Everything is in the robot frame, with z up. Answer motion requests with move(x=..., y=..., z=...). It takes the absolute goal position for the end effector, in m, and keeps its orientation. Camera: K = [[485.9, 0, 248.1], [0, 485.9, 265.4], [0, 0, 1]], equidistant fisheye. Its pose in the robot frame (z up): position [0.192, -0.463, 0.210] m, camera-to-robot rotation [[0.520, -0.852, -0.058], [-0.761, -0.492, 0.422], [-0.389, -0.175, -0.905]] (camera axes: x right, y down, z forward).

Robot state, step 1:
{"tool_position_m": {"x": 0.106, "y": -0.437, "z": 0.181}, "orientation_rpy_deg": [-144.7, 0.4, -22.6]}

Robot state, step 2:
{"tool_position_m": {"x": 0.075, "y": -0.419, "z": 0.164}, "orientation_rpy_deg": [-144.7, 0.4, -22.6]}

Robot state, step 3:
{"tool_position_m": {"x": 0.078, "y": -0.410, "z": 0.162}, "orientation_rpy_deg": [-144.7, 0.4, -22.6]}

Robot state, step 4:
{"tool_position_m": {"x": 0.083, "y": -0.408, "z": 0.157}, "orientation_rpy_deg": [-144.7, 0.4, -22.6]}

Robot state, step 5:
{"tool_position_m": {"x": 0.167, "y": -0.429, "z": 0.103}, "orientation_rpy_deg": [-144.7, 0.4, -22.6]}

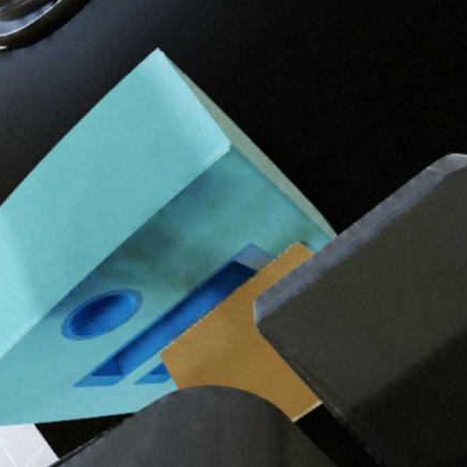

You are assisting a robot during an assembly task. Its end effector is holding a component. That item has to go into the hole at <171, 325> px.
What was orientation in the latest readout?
[-144.7, 0.4, -22.6]
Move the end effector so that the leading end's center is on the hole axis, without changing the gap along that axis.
move(x=0.153, y=-0.423, z=0.111)
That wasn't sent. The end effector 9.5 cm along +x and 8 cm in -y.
move(x=0.262, y=-0.509, z=0.103)
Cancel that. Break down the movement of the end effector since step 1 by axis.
{"x": 0.061, "y": 0.008, "z": -0.078}
